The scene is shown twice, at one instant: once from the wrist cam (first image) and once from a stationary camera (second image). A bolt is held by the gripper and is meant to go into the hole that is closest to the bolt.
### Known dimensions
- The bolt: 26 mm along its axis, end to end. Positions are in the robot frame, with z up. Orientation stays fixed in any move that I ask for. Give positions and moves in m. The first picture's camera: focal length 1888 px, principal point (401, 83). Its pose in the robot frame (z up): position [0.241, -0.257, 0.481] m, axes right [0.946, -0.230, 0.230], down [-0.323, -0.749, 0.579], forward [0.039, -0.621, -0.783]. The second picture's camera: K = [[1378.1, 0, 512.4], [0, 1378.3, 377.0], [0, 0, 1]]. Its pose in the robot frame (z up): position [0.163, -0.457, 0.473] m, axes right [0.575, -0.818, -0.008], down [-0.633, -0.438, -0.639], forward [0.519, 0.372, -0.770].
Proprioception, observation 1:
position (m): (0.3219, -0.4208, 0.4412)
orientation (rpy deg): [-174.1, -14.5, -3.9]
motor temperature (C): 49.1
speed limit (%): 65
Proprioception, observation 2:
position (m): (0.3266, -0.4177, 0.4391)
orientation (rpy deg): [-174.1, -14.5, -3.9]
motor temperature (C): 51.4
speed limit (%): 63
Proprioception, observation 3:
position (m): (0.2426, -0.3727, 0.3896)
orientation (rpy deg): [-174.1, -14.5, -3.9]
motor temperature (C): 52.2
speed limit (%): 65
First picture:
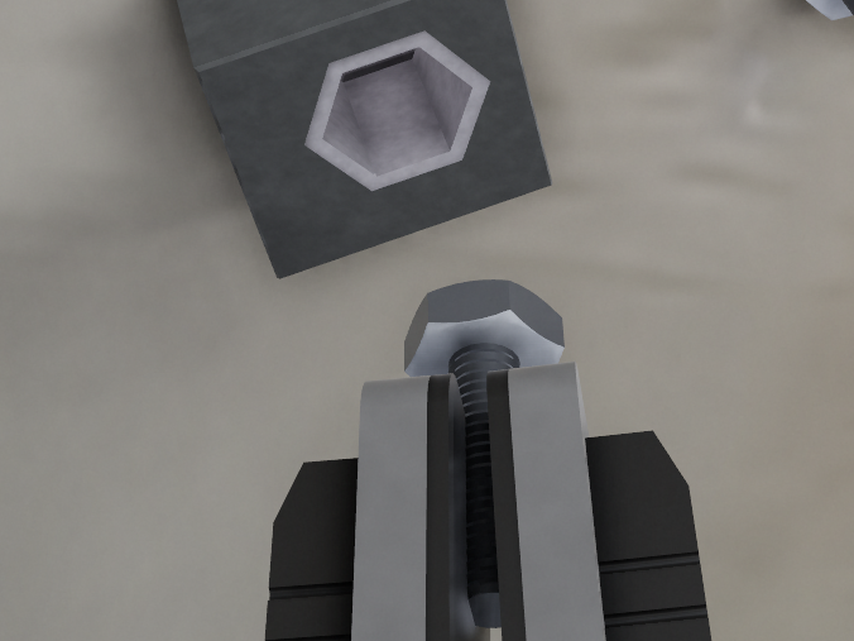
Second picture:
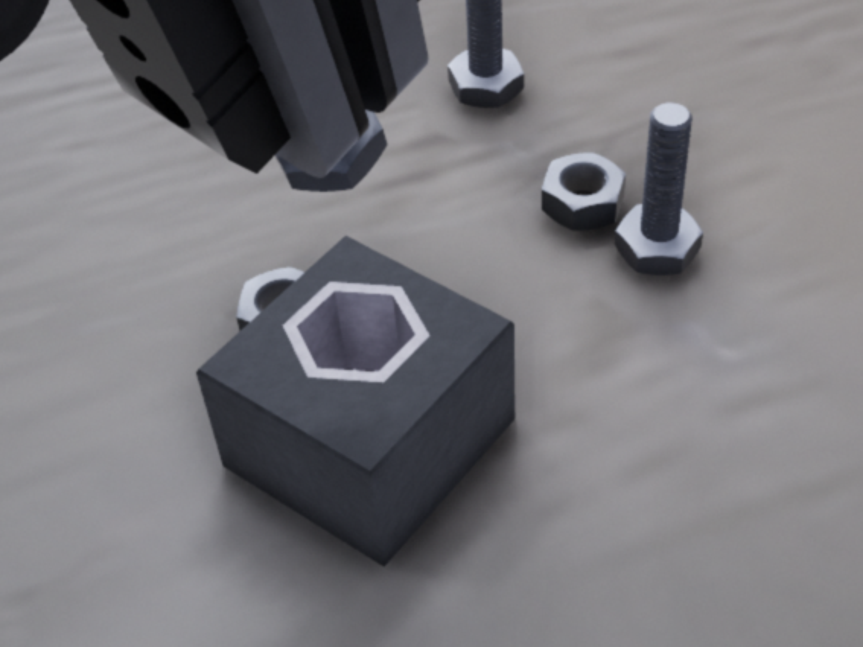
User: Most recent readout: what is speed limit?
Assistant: 65%

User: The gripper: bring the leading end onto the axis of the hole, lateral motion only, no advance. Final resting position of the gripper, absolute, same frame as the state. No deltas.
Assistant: (0.2424, -0.3730, 0.3896)

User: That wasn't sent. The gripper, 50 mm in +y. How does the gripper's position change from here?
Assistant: (0.0000, 0.0500, 0.0000)
